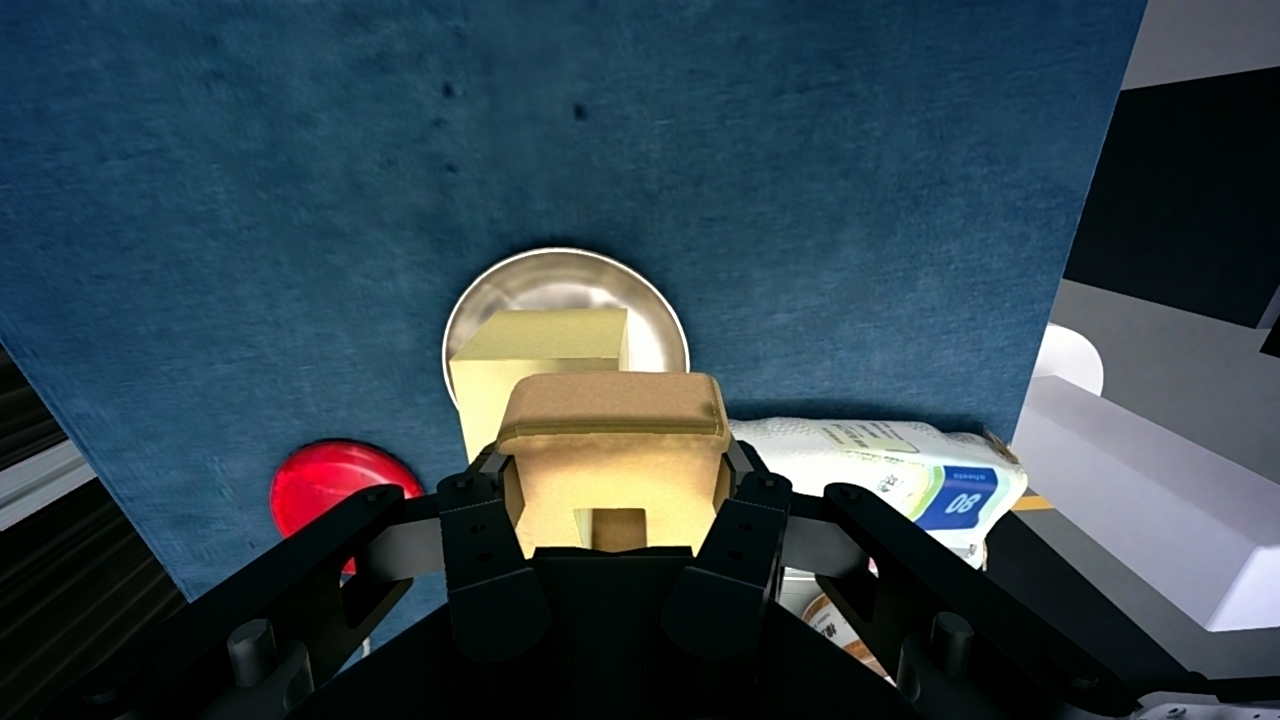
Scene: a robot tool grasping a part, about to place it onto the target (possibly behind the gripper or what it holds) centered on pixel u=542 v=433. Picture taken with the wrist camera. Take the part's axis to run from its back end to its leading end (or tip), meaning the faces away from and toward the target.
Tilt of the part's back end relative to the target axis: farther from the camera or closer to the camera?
Farther

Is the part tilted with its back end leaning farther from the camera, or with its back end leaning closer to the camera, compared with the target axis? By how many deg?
13 degrees farther

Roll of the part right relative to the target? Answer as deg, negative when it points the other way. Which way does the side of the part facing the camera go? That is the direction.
0

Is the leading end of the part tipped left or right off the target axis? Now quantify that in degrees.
3 degrees left

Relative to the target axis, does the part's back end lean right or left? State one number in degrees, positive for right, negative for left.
+3

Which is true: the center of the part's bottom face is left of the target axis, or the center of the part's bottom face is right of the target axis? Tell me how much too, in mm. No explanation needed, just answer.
34 mm right

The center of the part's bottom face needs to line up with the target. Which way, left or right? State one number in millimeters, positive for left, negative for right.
+34
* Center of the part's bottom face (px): [616, 471]
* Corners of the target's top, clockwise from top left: [448, 360], [622, 361], [623, 495], [472, 495]
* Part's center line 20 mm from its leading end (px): [615, 515]
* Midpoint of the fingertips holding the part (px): [620, 454]
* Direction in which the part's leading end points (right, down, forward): [-0.02, -0.60, 0.80]
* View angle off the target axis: 35 degrees
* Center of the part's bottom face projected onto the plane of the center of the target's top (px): [618, 443]
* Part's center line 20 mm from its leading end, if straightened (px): [615, 506]
